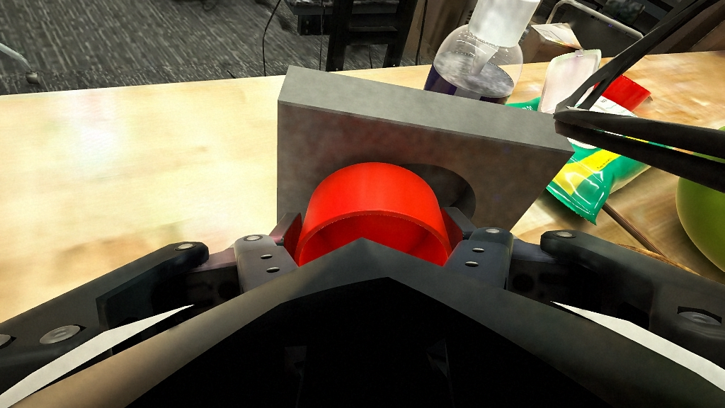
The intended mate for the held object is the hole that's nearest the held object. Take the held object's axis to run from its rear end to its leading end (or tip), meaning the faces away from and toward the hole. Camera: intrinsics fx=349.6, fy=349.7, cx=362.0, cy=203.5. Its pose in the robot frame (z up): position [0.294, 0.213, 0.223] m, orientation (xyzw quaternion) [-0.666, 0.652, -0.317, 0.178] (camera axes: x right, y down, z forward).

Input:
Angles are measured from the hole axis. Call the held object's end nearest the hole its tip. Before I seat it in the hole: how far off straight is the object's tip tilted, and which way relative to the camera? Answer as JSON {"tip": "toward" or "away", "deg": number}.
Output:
{"tip": "away", "deg": 9}
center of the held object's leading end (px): [373, 214]

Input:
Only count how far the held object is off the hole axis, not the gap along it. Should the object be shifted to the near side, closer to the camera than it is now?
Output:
No

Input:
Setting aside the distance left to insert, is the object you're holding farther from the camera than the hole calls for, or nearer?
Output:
Nearer
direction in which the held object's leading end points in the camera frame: [0.02, -0.63, 0.77]

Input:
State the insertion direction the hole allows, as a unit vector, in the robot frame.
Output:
[1.00, -0.08, 0.00]

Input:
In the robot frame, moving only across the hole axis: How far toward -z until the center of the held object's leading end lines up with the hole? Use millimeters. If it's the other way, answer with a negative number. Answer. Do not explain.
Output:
0.8

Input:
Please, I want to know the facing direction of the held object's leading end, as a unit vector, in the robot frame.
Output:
[0.98, -0.10, -0.15]
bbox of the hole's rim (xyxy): [346, 163, 475, 247]

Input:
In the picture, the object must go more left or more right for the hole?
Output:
More right

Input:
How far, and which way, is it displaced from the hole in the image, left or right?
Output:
17.5 mm left
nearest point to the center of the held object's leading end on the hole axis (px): [410, 221]

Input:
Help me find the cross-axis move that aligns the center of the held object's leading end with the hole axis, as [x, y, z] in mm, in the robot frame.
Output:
[-1.4, -18.3, -0.8]
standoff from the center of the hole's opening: 6.0 mm

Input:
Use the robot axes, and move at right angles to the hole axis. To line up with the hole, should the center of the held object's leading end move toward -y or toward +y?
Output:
-y
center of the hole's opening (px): [410, 211]
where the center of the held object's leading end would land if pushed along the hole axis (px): [373, 204]
